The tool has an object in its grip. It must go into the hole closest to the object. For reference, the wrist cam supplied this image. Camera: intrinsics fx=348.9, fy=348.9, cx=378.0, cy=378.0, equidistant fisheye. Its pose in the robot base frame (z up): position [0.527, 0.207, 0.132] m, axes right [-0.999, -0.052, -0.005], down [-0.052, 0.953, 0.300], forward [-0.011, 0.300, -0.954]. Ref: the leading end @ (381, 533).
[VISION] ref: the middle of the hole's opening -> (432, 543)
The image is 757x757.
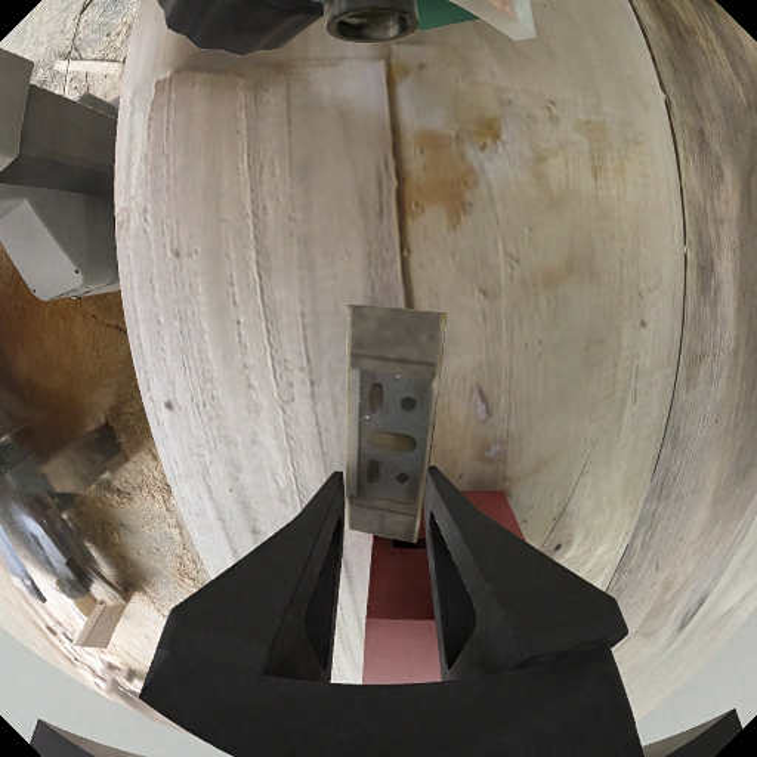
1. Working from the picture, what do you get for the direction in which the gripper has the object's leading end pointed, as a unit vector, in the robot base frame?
[-0.01, 1.00, -0.06]
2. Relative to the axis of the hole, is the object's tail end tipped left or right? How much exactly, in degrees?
0°
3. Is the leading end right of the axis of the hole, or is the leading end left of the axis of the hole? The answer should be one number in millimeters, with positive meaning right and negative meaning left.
-19.3
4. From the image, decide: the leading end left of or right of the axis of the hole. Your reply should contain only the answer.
left
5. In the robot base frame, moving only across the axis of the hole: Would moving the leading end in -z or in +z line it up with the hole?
+z
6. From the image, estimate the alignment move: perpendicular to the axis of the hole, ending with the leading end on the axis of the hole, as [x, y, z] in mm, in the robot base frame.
[-19.0, 0.0, 3.7]
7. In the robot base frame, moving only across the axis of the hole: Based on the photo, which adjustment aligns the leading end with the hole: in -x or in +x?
-x
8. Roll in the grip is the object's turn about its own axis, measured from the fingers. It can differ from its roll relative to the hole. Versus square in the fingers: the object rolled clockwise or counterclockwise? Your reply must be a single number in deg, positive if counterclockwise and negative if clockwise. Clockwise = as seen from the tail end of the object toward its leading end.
-14
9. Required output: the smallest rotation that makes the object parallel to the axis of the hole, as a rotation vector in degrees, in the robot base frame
[4, 0, 0]
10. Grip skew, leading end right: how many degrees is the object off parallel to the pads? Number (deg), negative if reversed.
-3
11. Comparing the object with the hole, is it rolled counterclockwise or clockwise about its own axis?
clockwise
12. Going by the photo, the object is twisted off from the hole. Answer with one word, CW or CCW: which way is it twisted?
CW
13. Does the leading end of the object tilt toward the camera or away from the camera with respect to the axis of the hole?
away
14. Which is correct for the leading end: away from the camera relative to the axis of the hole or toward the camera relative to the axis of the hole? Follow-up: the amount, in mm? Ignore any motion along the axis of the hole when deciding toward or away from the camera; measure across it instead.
away, 0.7 mm
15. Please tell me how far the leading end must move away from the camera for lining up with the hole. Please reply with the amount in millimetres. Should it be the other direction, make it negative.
-0.7
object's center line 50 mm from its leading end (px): (390, 416)
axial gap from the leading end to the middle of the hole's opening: 1.4 mm
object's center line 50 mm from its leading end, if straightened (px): (391, 411)
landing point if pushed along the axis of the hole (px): (381, 536)
